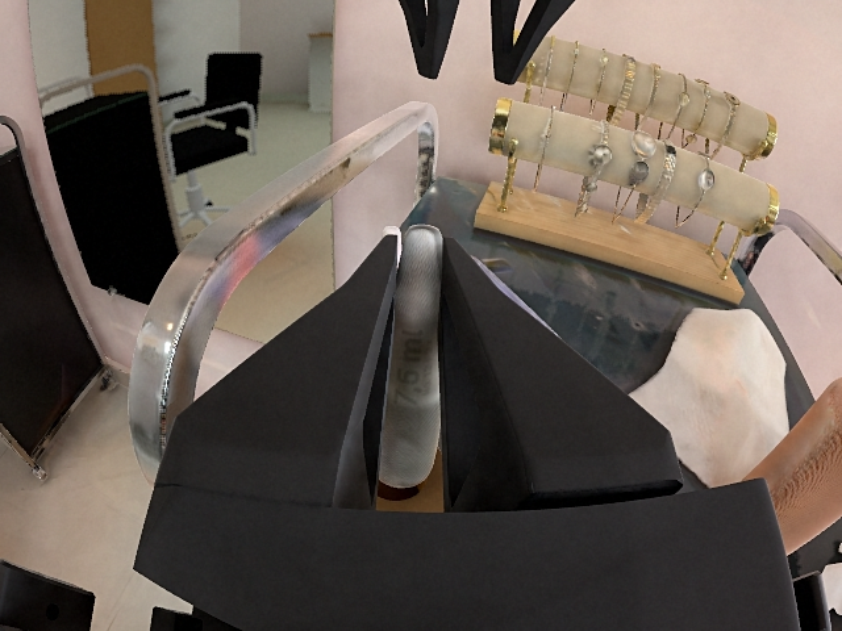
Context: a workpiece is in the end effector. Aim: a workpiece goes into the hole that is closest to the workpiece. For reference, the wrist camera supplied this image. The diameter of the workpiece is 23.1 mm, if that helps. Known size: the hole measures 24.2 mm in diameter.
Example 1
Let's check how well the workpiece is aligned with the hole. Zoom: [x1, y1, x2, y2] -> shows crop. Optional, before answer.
[220, 200, 570, 550]
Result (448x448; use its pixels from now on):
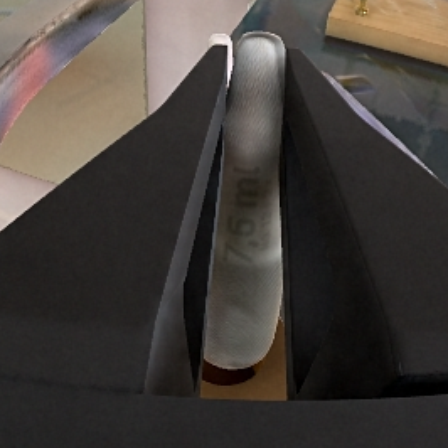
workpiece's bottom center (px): (232, 342)
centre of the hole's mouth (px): (224, 348)
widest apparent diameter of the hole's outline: 84 px
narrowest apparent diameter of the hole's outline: 71 px
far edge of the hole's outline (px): (227, 313)
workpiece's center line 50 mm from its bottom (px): (244, 201)
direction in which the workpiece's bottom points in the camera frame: [-0.09, 0.85, 0.53]
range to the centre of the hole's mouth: 15.9 cm
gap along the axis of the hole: 5.0 mm
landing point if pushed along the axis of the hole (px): (231, 350)
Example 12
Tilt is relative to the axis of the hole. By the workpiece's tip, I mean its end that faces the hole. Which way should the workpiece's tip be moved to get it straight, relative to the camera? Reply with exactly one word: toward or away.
away
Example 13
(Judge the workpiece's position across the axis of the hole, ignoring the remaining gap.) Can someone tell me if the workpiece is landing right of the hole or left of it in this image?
It's landing right of it.
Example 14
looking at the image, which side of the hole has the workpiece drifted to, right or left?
right
